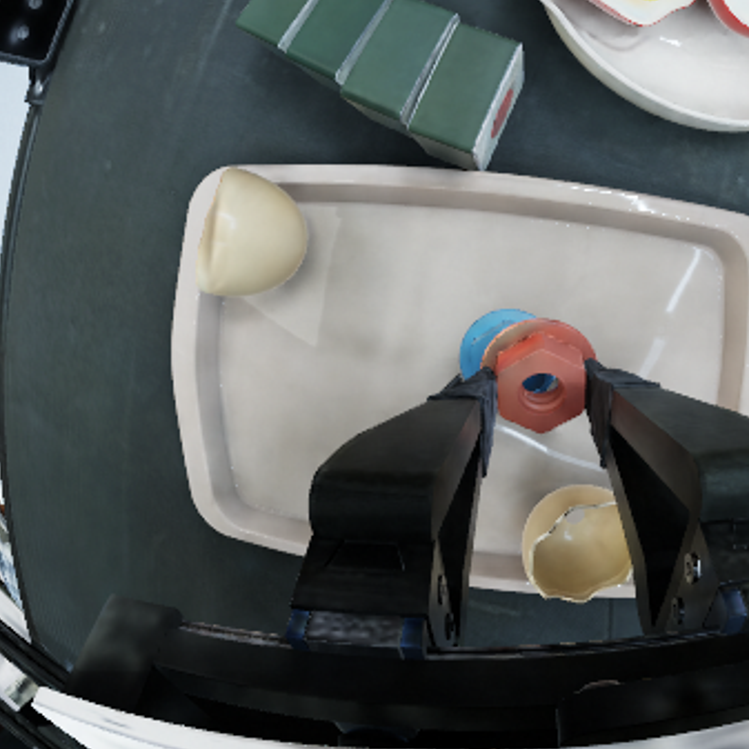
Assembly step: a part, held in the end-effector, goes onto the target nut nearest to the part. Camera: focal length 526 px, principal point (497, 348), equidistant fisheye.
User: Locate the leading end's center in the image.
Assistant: (539, 371)
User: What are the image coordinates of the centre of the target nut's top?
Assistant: (507, 365)
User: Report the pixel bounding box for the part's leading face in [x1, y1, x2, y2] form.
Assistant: [480, 317, 597, 419]
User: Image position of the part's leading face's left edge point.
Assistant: (480, 371)
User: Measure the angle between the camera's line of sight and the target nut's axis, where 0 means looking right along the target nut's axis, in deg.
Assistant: 12
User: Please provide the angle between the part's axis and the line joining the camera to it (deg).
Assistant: 29
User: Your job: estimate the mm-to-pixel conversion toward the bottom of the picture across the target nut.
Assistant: 3.0
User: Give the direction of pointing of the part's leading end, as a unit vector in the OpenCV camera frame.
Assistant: [0.02, -0.44, 0.90]
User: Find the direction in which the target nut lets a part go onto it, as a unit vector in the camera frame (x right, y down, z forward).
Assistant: [0.05, -0.17, 0.98]
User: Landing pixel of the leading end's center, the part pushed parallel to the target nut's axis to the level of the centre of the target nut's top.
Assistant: (537, 361)
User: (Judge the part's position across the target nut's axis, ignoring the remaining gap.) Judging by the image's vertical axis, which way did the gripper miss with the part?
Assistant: Up
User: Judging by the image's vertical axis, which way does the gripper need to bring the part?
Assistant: Down
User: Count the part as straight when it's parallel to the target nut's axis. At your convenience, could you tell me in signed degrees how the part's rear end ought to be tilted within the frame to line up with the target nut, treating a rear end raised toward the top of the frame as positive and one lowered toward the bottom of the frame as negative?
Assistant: +16°
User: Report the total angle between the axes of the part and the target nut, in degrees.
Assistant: 16
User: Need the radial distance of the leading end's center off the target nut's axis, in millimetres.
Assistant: 9.7
